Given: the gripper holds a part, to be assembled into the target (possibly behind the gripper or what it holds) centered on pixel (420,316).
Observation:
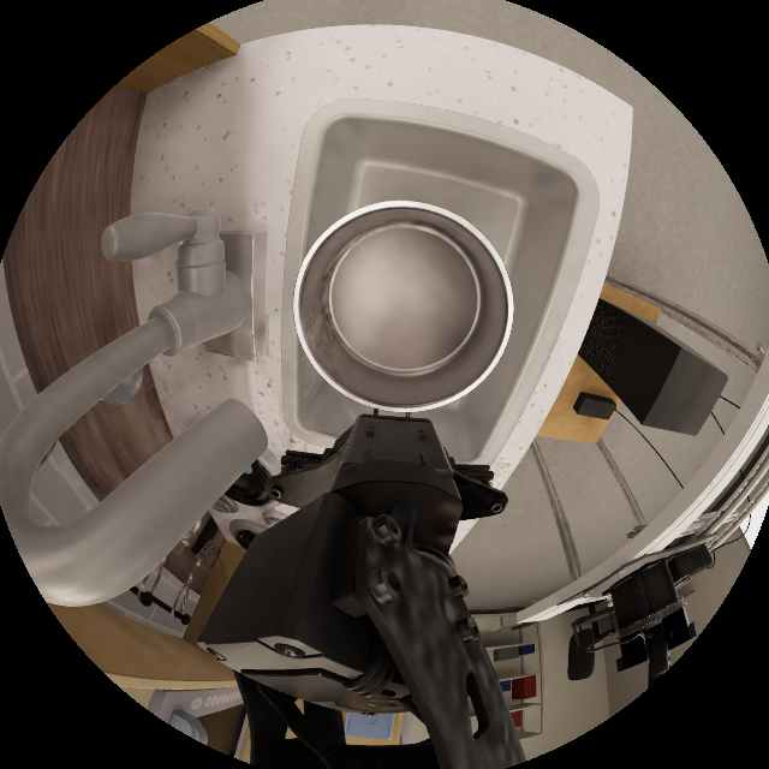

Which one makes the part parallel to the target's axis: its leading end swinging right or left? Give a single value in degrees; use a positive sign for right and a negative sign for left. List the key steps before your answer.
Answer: Leading end at (404, 302)
20 mm back along its center line: (402, 311)
If it were straight, that would be at (401, 312)
The difference has a component of 1.4 px right
At about 2.2 px/mm, that's 1.4 / 2.2 = 0.6 mm
Its rear end leans asin(0.6 / 20) = 2° that way, so its leading end points left
Answer: +2
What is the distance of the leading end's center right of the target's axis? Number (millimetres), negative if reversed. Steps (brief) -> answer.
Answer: Leading end at (404, 302), target at (420, 316)
Gap along the axis ≈ 23.7 mm
Pushed straight in, it lands at (406, 292)
Its miss has a component of 14.9 px left
Scale that way ≈ 1.64 px/mm
Offset = 14.9 / 1.64 = 9.1 mm
Answer: -9.1
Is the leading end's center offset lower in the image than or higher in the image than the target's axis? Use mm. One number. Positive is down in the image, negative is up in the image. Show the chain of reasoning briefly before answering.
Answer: Leading end at (404, 302), target at (420, 316)
Gap along the axis ≈ 23.7 mm
Pushed straight in, it lands at (406, 292)
Its miss has a component of 22.5 px up in the image
Scale that way ≈ 1.57 px/mm
Offset = 22.5 / 1.57 = 14.3 mm
Answer: -14.3
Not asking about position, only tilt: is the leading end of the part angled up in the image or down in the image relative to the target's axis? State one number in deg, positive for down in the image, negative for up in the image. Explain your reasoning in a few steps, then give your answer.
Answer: Leading end at (404, 302)
20 mm back along its center line: (402, 311)
If it were straight, that would be at (401, 312)
The difference has a component of 1.2 px up in the image
At about 2.1 px/mm, that's 1.2 / 2.1 = 0.6 mm
Its rear end leans asin(0.6 / 20) = 2° that way, so its leading end points down in the image
Answer: +2
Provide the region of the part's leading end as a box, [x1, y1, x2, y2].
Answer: [325, 221, 483, 373]
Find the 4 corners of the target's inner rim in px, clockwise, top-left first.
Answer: (325, 115), (584, 179), (474, 467), (296, 429)
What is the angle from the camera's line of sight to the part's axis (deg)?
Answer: 12°
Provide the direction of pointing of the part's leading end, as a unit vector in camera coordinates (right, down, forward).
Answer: [0.09, -0.49, 0.87]
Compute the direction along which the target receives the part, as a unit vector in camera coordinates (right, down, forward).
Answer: [0.12, -0.51, 0.85]
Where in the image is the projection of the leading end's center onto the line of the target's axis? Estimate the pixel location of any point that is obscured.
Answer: (420, 328)
